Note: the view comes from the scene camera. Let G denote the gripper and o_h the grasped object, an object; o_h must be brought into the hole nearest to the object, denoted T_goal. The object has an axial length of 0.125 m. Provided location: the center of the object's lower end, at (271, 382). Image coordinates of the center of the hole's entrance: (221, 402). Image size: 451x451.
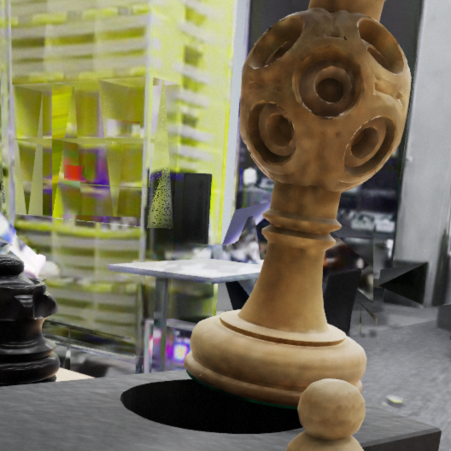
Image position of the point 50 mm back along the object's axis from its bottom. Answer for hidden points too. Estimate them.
(318, 120)
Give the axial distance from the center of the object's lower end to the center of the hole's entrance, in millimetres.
4.5 mm
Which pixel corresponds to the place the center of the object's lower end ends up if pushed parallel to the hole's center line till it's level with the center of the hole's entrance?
(269, 403)
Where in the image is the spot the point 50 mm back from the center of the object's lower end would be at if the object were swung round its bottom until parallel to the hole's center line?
(296, 118)
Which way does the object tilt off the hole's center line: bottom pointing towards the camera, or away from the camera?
Away
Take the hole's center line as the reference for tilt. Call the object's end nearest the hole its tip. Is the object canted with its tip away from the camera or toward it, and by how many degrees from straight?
Tip away from the camera, 2°
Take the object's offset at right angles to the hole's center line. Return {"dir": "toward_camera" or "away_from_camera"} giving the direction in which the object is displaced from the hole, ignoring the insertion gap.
{"dir": "away_from_camera"}
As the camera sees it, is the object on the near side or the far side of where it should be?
the far side
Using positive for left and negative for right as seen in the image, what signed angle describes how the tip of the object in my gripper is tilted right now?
5°
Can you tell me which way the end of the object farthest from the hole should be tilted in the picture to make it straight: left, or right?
Left
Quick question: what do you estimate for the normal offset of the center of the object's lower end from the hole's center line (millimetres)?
10.3 mm
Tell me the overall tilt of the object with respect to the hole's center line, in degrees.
5°
